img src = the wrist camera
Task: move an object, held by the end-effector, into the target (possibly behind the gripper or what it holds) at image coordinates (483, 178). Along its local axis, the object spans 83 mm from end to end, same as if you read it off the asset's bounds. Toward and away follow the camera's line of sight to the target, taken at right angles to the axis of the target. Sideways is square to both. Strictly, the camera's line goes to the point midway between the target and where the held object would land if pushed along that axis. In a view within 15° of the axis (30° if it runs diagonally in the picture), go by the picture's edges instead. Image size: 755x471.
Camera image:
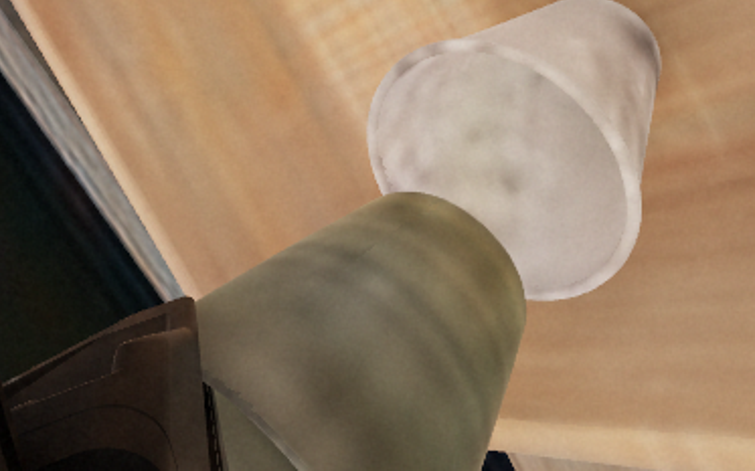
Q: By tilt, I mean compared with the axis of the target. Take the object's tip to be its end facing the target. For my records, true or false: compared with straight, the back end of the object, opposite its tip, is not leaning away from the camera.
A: True

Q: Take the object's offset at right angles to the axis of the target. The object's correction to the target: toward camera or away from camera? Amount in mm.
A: Toward camera, 14.3 mm.

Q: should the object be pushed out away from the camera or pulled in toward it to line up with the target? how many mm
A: pulled in toward the camera, 14.3 mm

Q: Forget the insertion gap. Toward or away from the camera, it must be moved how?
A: Toward the camera
